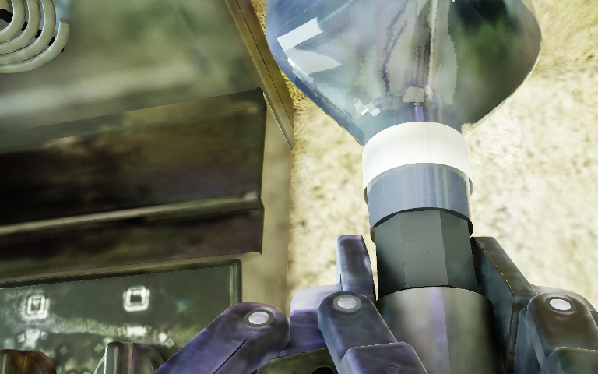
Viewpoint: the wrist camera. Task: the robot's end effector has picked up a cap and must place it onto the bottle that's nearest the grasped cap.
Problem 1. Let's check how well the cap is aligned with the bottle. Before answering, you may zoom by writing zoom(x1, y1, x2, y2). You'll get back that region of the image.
zoom(300, 174, 500, 374)
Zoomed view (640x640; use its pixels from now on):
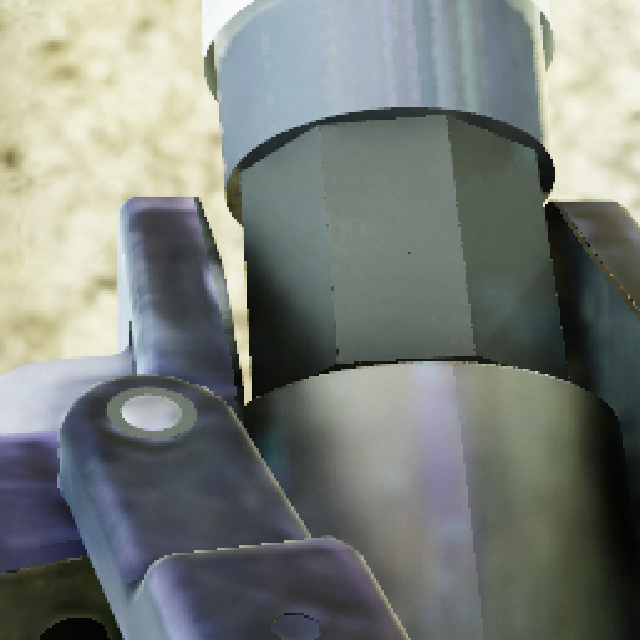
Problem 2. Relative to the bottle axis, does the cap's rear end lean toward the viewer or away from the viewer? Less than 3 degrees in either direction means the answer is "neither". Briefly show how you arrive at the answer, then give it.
Leading end at [411, 444]
10 mm back along its center line: [424, 567]
If it were straight, that would be at [423, 568]
The difference has a component of 1.0 px toward the viewer
At about 3.9 px/mm, that's 1.0 / 3.9 = 0.3 mm
Its rear end leans asin(0.3 / 10) = 2° that way, so its leading end points away from the viewer
Answer: neither
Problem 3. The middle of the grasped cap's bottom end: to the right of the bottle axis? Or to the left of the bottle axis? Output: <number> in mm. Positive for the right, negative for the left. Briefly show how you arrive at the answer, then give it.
Leading end at [411, 444], bottle at [409, 418]
Gap along the axis ≈ 3.3 mm
Pushed straight on, it lands at [407, 404]
Its miss has a component of 0.9 px to the left
Scale that way ≈ 12.54 px/mm
Offset = 0.9 / 12.54 = 0.1 mm
Answer: -0.1
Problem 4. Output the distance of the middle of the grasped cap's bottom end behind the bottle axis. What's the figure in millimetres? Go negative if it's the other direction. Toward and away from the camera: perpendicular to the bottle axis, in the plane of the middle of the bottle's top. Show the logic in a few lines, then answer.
Leading end at [411, 444], bottle at [409, 418]
Gap along the axis ≈ 3.3 mm
Pushed straight on, it lands at [407, 404]
Its miss has a component of 14.3 px toward the viewer
Scale that way ≈ 4.53 px/mm
Offset = 14.3 / 4.53 = 3.2 mm
Answer: -3.2
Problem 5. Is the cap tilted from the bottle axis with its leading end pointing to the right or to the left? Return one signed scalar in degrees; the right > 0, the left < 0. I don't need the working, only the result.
0
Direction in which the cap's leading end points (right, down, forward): [0.03, -0.83, 0.56]
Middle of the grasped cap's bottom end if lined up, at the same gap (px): [413, 457]
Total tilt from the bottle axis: 2 degrees
